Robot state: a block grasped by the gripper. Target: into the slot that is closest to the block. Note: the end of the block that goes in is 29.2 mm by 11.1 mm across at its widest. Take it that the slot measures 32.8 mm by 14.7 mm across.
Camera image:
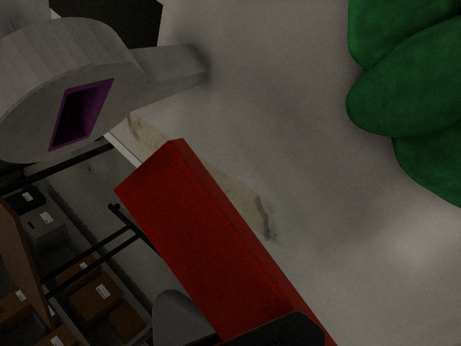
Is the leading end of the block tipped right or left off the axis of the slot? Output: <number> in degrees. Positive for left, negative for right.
1
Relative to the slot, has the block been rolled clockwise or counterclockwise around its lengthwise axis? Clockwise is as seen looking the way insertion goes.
clockwise
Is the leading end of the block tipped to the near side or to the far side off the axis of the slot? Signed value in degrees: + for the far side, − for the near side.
-1
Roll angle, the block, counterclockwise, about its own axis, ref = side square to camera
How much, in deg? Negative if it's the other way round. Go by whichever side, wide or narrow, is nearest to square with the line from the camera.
32
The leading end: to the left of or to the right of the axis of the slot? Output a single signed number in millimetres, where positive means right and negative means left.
10.1
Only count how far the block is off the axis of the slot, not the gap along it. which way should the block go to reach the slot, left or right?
left
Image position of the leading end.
(147, 163)
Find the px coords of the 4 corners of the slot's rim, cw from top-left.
(67, 93), (109, 83), (87, 135), (51, 147)
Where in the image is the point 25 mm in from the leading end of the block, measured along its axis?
(190, 221)
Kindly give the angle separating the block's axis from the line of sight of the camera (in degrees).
78
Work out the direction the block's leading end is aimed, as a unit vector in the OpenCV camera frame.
[-0.60, -0.80, 0.04]
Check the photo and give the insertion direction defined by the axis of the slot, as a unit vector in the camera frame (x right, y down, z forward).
[-0.58, -0.81, 0.05]
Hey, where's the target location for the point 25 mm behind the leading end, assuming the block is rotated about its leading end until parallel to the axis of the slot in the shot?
(188, 222)
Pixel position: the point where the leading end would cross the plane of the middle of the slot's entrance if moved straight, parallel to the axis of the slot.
(104, 102)
